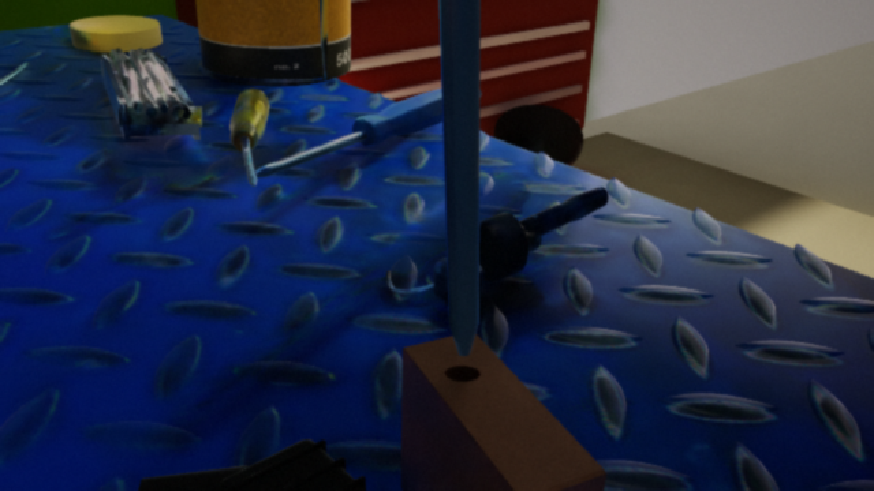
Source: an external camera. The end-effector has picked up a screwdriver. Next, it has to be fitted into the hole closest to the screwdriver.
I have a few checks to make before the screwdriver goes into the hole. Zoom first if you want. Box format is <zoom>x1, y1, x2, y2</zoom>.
<zoom>400, 250, 570, 420</zoom>
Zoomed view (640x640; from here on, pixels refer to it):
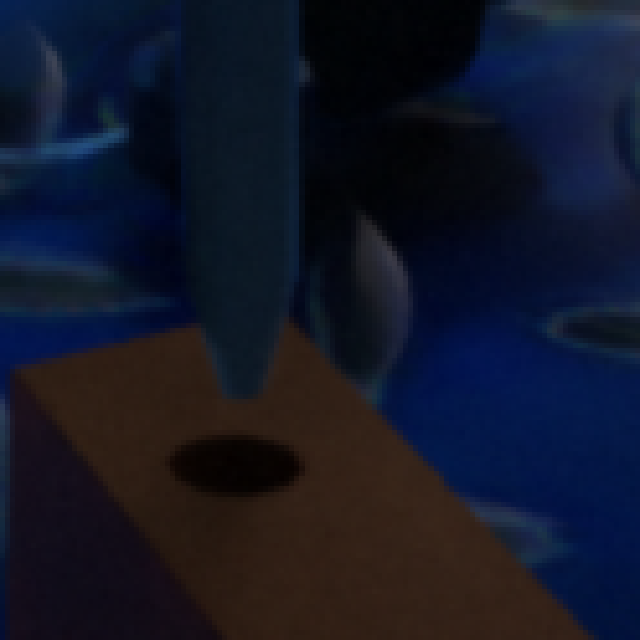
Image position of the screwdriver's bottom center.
(243, 390)
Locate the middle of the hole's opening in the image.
(235, 465)
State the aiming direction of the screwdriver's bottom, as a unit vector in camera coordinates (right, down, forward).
[0.05, 0.79, 0.61]
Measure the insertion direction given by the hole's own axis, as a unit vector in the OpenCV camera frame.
[-0.03, 0.89, 0.45]
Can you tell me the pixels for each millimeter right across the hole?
18.3
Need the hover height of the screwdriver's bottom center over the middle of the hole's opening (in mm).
5 mm
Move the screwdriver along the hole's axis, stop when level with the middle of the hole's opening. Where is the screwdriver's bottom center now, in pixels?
(239, 465)
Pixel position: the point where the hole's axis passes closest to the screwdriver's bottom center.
(239, 390)
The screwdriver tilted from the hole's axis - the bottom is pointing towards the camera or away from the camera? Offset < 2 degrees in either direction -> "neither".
Away
